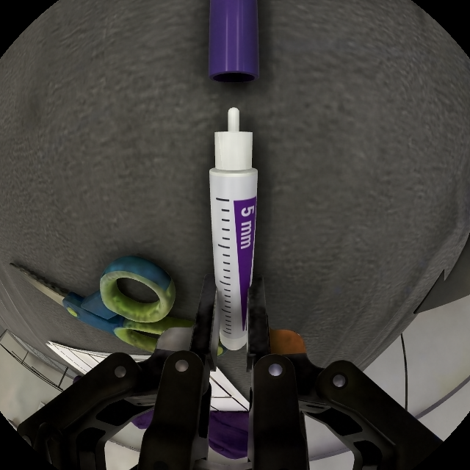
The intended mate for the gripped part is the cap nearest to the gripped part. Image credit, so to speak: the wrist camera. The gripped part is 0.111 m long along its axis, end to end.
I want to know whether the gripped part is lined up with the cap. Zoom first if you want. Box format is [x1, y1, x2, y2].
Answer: [100, 30, 320, 250]
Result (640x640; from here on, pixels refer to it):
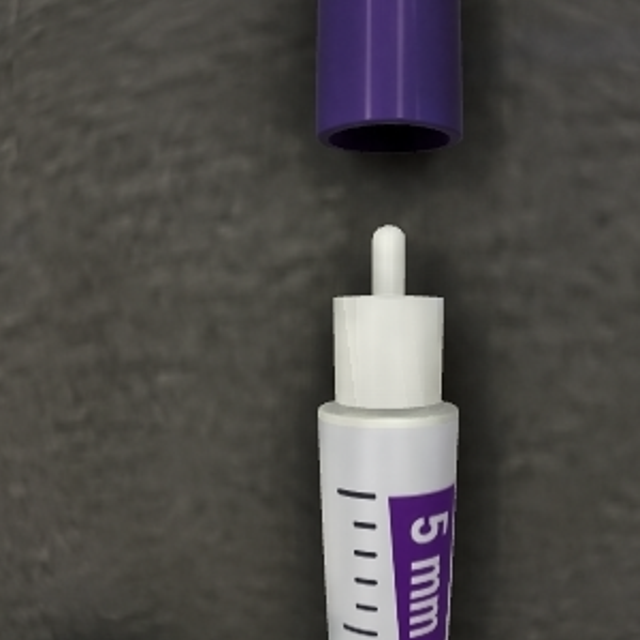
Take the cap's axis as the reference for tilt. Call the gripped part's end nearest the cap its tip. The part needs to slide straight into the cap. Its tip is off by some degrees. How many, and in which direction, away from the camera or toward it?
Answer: 2 degrees, away from the camera.
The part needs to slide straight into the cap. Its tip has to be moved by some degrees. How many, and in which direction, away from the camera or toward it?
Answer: 2 degrees, toward the camera.
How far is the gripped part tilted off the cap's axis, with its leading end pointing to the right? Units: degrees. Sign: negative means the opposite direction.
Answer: 0
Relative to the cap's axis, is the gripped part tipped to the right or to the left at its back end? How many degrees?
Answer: 0°
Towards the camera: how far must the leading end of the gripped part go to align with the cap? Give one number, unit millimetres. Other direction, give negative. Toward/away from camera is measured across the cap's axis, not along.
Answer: -2
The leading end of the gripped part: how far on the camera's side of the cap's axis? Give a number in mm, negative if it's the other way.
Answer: 2
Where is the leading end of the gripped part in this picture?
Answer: (388, 225)
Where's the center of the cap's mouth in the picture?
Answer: (389, 139)
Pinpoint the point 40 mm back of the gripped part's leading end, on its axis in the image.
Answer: (388, 576)
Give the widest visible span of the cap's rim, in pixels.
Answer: 121 px
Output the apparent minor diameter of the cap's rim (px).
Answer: 28 px
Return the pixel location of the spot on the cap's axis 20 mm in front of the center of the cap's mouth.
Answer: (389, 316)
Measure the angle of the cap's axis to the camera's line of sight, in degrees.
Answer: 76°
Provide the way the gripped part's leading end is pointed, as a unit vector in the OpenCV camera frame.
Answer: [0.00, -0.88, -0.47]
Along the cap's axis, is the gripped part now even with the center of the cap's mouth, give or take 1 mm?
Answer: No
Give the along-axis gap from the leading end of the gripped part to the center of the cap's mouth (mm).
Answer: 10 mm
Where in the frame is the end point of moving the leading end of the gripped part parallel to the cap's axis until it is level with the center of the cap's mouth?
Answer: (388, 136)
